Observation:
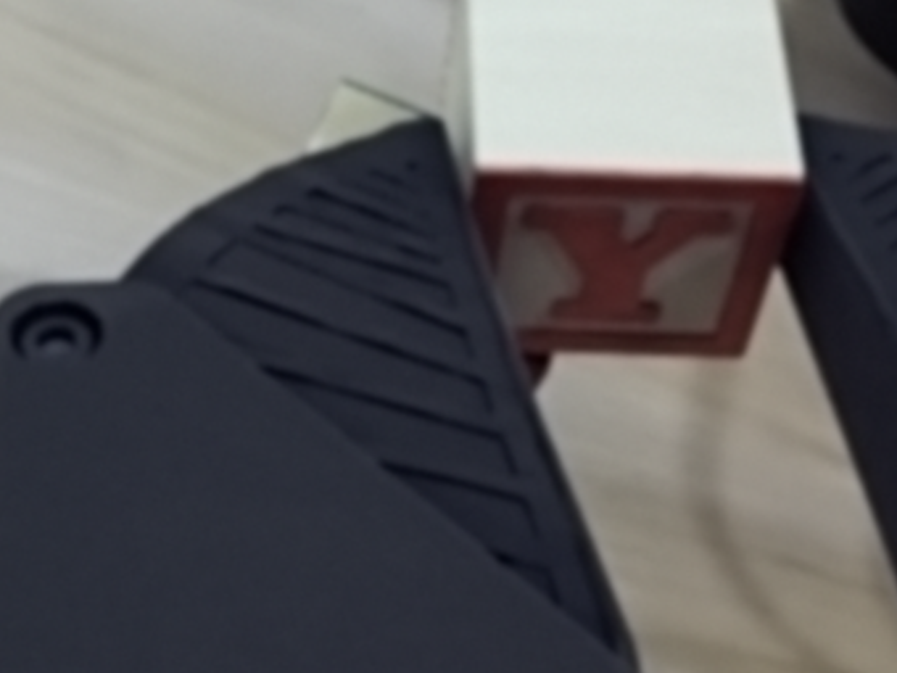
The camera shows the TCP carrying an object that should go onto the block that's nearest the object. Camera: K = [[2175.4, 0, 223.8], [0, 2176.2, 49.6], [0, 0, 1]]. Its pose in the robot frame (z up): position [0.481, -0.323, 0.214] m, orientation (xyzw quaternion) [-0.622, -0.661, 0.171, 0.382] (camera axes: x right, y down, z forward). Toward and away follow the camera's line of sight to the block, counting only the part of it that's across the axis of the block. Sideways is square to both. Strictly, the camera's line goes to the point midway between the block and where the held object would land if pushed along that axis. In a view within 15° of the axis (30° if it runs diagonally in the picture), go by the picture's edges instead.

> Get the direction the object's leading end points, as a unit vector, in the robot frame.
[-0.10, 0.29, -0.95]

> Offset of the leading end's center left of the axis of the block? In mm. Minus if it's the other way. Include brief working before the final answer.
Leading end at [585, 231], block at [441, 215]
Gap along the axis ≈ 7.1 mm
Pushed straight on, it lands at [558, 275]
Its miss has a component of 131.1 px right
Scale that way ≈ 9.6 px/mm
Offset = 131.1 / 9.6 = 13.7 mm
So: -13.7

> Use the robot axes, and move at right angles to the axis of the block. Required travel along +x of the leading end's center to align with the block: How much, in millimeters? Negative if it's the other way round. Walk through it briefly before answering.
Move right ≈ -13.7 mm, along [0.51, 0.86, 0.00]
Move farther from the camera ≈ -1.2 mm, along [-0.86, 0.51, 0.00]
x: -13.7 × 0.51 + -1.2 × -0.86 = -6.0 mm
So: -6.0

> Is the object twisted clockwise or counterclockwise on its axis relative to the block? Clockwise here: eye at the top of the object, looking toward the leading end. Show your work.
Across its leading end, its midline runs from [443, 226] to [726, 235]
Matched to the block, that would run from [446, 201] to [726, 261]
So it's rolled about 13° counterclockwise
So: Counterclockwise

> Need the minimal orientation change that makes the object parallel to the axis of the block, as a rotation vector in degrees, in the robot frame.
[-17, -6, 0]

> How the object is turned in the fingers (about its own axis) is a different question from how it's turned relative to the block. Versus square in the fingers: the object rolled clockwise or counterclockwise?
Clockwise

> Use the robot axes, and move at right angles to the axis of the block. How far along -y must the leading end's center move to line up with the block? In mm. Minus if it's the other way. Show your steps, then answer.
Move right ≈ -13.7 mm, along [0.51, 0.86, 0.00]
Move farther from the camera ≈ -1.2 mm, along [-0.86, 0.51, 0.00]
y: -13.7 × 0.86 + -1.2 × 0.51 = -12.4 mm
So: 12.4

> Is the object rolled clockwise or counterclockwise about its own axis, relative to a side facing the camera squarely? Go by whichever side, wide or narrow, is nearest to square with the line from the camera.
Counterclockwise

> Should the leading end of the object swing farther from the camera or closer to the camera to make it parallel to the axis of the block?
Closer

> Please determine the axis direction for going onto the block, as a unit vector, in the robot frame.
[0.00, 0.00, -1.00]

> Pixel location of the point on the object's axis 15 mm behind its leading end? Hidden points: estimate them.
[605, 141]

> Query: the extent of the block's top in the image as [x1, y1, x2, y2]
[281, 75, 584, 369]

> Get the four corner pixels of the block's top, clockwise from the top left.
[339, 75], [584, 173], [553, 369], [281, 261]

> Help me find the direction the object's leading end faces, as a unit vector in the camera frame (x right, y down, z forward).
[0.00, 0.65, 0.76]

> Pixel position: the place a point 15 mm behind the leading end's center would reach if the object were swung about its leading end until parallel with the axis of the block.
[646, 132]

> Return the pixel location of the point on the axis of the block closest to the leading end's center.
[465, 170]
